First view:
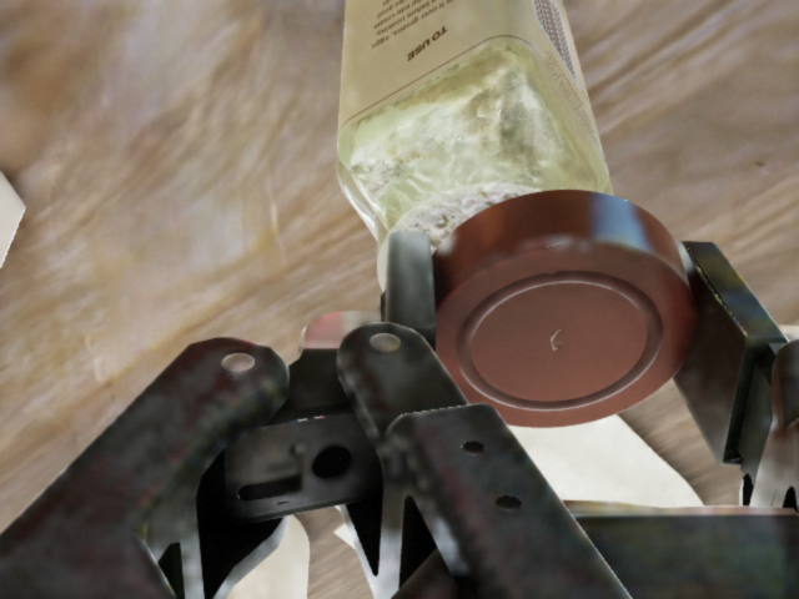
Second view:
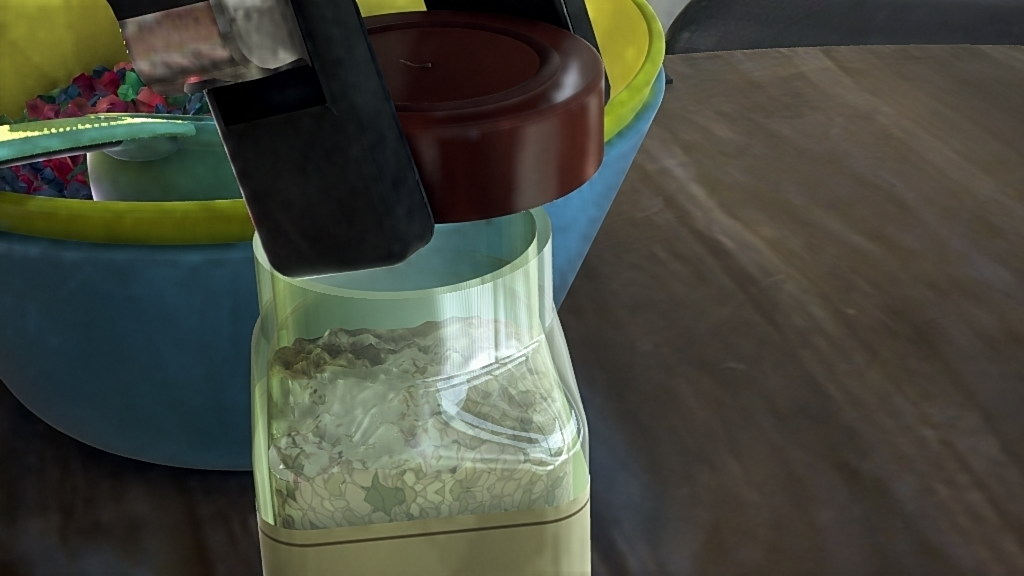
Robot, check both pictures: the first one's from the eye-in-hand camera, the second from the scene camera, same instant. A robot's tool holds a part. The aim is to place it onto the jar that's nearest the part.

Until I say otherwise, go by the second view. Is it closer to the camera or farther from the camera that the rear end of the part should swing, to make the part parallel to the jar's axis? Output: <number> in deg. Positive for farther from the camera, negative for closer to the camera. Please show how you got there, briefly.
If it were straight, the part would be seen about 68° from end-on
It's seen about 67° from end-on
Its rear end leans 68 - 67 = 1° closer to the camera, so its leading end points farther from the camera
Answer: 1

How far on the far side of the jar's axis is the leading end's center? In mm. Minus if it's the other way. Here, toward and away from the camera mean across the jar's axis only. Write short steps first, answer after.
The second view: leading end at [433, 153], jar at [402, 231]
The first view: leading end at [549, 291], jar at [486, 268]
Let g be the gap along the axis, d the offset away from the second view's camera, and s the offset to the right in the second view
s ≈ 4.5 mm
In the second view it looks 10.0 mm out along the axis: 0.91 g + 0.42 d = 10.0
In the first view it looks 10.3 mm across the axis (right is positive): 0.93 d + 0.37 s = 10.3
Solving: g = 6.7 mm, d = 9.3 mm
Answer: 9.3

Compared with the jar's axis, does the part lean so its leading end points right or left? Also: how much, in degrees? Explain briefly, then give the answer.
Leading end at [433, 153]
10 mm back along its center line: [429, 81]
If it were straight, that would be at [429, 81]
The difference has a component of 0.3 px right
At about 7.74 px/mm, that's 0.3 / 7.74 = 0.0 mm
Its rear end leans asin(0.0 / 10) = 0° that way
Answer: 0°
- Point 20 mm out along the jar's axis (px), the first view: [495, 353]
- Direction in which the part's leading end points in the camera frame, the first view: [-0.01, -0.71, 0.70]
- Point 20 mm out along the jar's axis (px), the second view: [393, 84]
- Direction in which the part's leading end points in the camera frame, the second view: [0.02, 0.89, 0.46]
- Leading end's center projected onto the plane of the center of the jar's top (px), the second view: [435, 200]
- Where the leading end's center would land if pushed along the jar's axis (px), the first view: [544, 265]
